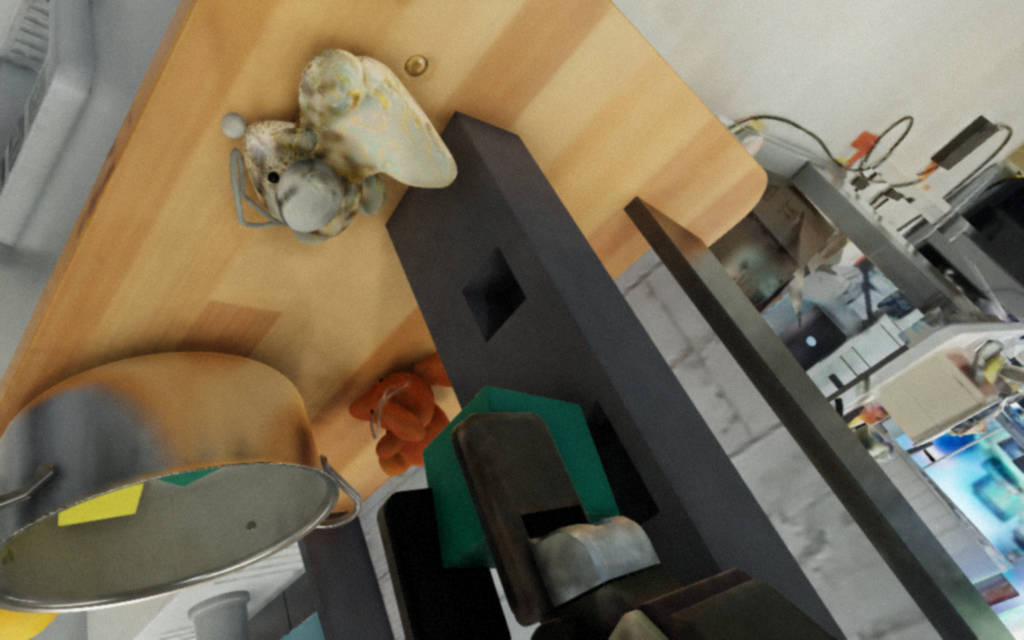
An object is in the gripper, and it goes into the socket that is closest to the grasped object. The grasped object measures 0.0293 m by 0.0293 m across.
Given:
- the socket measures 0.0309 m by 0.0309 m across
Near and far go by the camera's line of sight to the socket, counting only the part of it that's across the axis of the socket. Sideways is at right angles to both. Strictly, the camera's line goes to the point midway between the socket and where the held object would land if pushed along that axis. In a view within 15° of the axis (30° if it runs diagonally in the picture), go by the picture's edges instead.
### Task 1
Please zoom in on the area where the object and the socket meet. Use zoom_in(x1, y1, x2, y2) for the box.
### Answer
zoom_in(410, 330, 720, 640)
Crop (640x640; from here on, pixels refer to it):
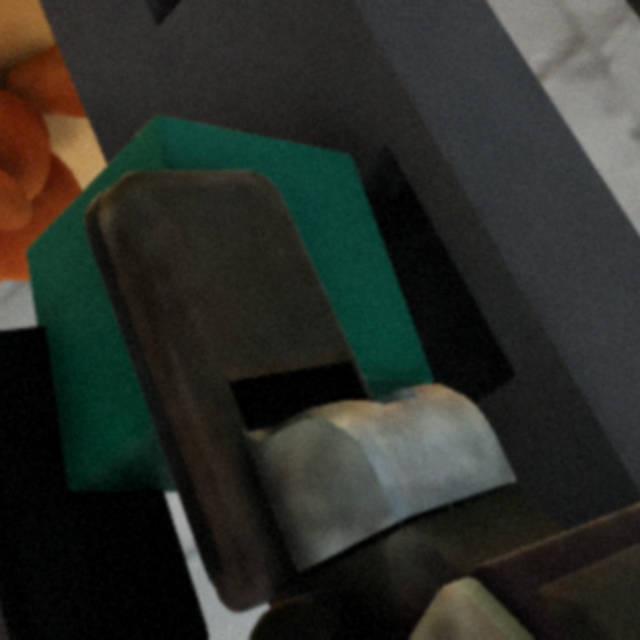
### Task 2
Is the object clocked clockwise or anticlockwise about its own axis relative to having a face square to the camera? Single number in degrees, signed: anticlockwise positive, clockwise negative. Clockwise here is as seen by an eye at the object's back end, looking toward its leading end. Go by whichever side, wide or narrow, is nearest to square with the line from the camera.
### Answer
31
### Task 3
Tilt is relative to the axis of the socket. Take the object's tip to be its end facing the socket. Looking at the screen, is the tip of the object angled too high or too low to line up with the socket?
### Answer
Too low
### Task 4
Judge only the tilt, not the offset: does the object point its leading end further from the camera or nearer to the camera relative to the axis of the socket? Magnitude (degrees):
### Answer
Nearer, 3°
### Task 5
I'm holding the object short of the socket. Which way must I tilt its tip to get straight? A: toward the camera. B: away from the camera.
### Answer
B
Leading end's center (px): (312, 320)
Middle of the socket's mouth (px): (365, 315)
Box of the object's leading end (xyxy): [214, 151, 437, 492]
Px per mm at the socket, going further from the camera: 6.1
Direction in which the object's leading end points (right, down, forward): [0.79, 0.23, 0.57]
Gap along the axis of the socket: 9.0 mm
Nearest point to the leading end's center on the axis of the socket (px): (317, 325)
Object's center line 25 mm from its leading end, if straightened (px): (155, 352)
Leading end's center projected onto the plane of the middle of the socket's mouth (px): (360, 310)
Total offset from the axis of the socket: 0.9 mm
